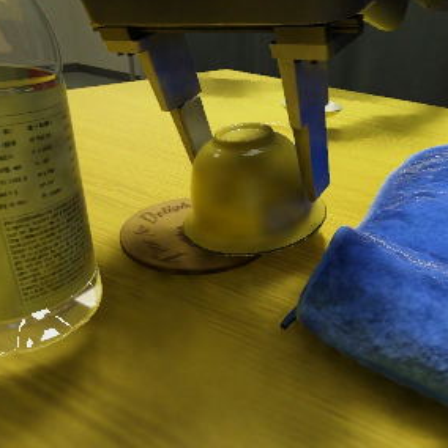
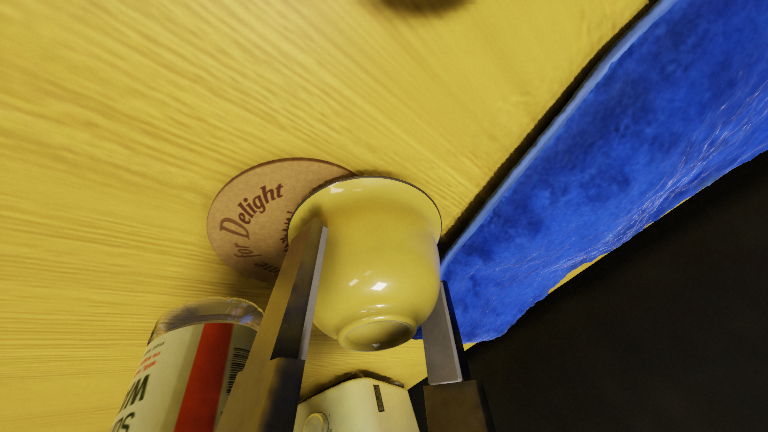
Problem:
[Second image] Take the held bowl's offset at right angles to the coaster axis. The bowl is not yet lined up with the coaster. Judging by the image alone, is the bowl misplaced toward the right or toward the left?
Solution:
Toward the right
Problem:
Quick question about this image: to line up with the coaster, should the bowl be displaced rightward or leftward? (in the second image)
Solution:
It should be displaced leftward.
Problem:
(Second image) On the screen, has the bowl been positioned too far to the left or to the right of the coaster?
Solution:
It has been positioned too far to the right.
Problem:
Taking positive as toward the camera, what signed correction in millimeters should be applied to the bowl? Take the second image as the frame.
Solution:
+5 mm
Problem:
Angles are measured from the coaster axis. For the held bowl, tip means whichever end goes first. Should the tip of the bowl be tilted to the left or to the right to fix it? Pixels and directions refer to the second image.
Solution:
The tip should be tilted to the left.
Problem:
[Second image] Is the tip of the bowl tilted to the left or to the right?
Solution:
The tip is tilted to the right.
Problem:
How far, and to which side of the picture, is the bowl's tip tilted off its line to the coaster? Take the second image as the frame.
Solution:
9° to the right
